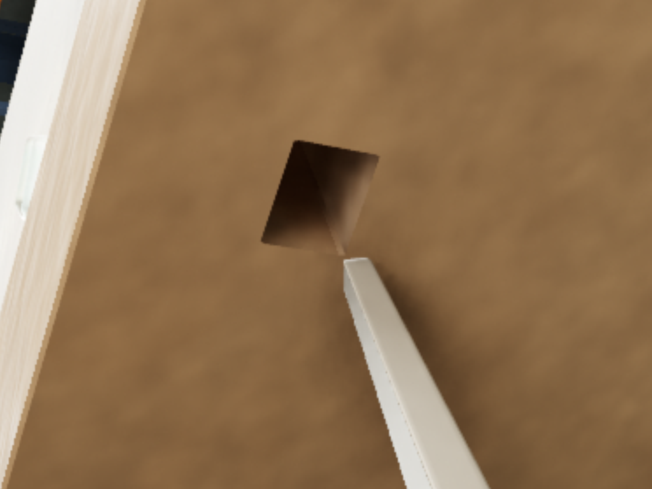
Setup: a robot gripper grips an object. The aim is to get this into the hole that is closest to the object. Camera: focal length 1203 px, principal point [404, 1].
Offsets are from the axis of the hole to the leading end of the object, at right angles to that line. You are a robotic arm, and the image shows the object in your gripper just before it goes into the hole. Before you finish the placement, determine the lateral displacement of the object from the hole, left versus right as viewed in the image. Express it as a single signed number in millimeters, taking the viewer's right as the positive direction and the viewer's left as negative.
+0.6 mm

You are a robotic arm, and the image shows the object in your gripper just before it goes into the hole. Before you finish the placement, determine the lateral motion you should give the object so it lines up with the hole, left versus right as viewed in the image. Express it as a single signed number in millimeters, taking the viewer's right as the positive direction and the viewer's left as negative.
-0.6 mm

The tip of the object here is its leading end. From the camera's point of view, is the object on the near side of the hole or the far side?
The far side.

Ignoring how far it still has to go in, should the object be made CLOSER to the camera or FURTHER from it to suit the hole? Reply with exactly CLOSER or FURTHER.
CLOSER

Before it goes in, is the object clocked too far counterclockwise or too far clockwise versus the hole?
counterclockwise

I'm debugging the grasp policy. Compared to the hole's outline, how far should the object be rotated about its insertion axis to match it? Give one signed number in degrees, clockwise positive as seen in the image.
17°
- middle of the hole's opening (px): [320, 199]
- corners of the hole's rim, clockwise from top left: [294, 139], [380, 155], [344, 256], [259, 243]
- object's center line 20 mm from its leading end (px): [415, 415]
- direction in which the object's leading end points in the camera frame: [-0.26, -0.34, 0.90]
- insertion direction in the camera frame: [-0.26, -0.35, 0.90]
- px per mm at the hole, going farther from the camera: 9.9
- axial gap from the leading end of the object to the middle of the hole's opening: 0.6 mm
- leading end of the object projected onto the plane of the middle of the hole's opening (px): [353, 264]
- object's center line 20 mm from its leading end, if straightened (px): [414, 418]
